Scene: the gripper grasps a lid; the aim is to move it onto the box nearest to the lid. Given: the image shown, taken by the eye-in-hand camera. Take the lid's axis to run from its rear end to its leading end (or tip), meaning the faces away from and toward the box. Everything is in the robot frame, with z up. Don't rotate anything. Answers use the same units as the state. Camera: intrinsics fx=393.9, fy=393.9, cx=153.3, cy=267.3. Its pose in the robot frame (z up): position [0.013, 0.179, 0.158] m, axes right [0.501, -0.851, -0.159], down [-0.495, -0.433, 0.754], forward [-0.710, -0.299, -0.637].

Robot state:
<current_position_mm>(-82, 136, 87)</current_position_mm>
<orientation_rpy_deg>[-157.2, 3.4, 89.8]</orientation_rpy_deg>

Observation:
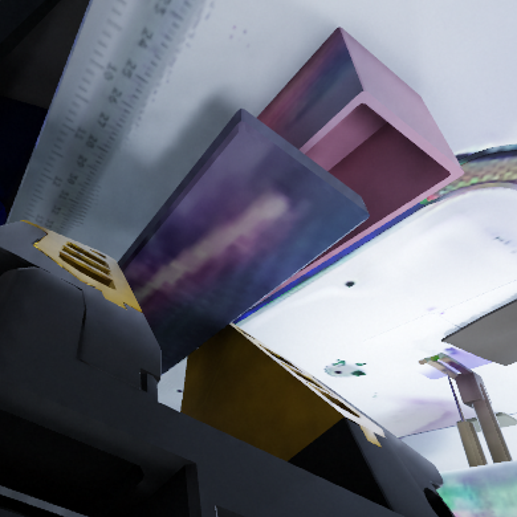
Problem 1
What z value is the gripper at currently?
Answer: 87
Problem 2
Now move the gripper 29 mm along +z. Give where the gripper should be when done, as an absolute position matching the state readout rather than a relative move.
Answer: (-82, 136, 116)
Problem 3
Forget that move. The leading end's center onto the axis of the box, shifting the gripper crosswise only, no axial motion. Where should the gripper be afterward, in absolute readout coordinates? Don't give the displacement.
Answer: (-65, 119, 87)
